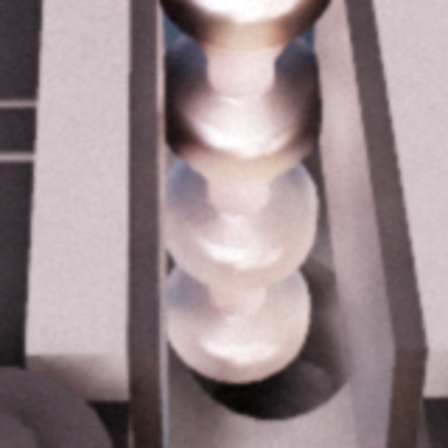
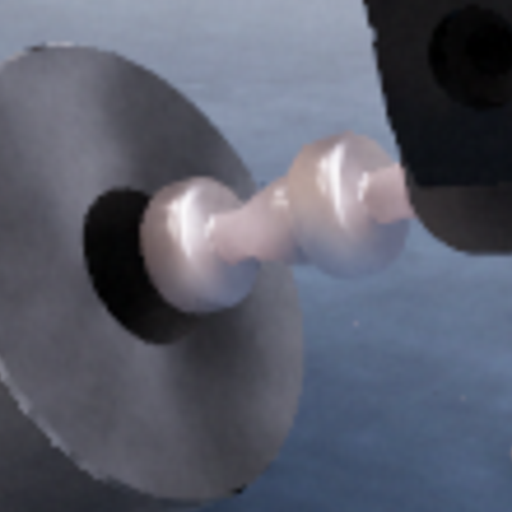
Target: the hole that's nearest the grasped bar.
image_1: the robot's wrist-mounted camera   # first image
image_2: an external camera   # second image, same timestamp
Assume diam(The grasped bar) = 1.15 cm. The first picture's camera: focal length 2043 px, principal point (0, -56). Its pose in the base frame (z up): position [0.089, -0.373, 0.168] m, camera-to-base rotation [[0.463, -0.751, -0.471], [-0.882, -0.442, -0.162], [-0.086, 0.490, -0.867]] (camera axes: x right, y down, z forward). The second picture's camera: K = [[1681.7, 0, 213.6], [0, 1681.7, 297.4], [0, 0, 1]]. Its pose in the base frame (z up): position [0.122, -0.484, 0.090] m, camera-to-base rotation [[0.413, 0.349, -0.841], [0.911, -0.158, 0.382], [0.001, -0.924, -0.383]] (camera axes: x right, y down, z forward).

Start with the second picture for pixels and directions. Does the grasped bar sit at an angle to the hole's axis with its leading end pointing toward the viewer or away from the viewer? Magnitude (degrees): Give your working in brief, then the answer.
If it were straight, the grasped bar would be seen about 52° from end-on
It's seen about 50° from end-on
Its rear end leans 52 - 50 = 2° toward the viewer, so its leading end points away from the viewer
=> away, 2 degrees
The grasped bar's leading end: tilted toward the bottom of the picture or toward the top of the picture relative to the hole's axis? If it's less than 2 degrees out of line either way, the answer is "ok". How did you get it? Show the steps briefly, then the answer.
Leading end at (182, 250)
20 mm back along its center line: (368, 200)
If it were straight, that would be at (360, 162)
The difference has a component of 37.4 px toward the bottom of the picture
At about 12.64 px/mm, that's 37.4 / 12.64 = 3.0 mm
Its rear end leans asin(3.0 / 20) = 9° that way, so its leading end points toward the top of the picture
=> up
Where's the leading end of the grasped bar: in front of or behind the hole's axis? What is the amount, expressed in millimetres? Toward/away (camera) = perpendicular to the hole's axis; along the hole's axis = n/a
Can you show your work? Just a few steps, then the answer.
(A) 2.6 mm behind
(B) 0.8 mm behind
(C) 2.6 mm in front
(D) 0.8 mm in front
The second picture: leading end at (182, 250), hole at (145, 266)
The first picture: leading end at (235, 320), hole at (270, 331)
Let g be the gap along the axis, d the offset away from the second picture's camera, and s the offset downward in the second picture
s ≈ 0.2 mm
In the second picture it looks 3.5 mm out along the axis: 0.77 g + 0.63 d = 3.5
In the first picture it looks -2.6 mm across the axis (right is positive): -1.0 d + 0.08 s = -2.6
Solving: g = 2.4 mm, d = 2.6 mm
=> A
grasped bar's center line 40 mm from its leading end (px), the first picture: (240, 45)
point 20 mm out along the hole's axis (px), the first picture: (262, 249)
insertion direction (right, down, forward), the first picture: [0.14, 0.47, 0.87]
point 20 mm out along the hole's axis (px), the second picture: (321, 179)
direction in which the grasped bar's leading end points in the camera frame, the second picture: [-0.75, 0.18, 0.64]
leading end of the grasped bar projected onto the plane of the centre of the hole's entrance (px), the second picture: (163, 259)
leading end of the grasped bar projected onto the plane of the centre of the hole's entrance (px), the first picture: (237, 329)
